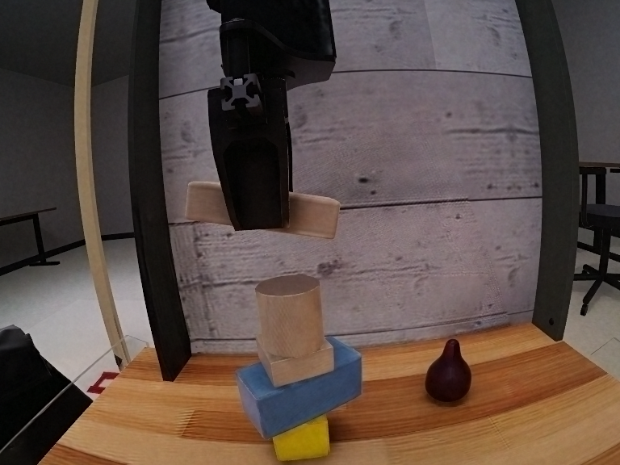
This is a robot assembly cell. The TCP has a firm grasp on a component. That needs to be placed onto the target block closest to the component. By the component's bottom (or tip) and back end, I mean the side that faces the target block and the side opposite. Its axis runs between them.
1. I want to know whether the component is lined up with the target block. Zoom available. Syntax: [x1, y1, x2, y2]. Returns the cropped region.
[150, 100, 370, 320]
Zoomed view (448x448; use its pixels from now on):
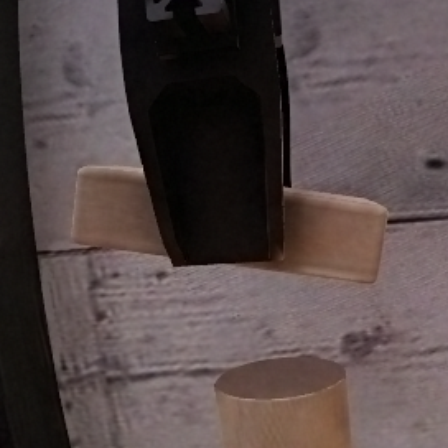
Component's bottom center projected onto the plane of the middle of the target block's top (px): (241, 377)
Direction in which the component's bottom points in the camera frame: [-0.14, 0.98, 0.15]

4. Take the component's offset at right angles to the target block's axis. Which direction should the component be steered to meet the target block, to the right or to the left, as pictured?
It should be steered to the right.

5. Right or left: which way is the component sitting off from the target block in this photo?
left
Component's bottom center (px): (227, 255)
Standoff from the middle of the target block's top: 27 mm

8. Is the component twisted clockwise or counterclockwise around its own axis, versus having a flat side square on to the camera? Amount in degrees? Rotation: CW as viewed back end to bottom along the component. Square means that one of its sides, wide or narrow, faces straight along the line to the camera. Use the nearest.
Clockwise, 4°

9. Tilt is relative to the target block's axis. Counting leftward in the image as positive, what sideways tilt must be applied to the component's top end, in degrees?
13°
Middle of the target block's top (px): (280, 375)
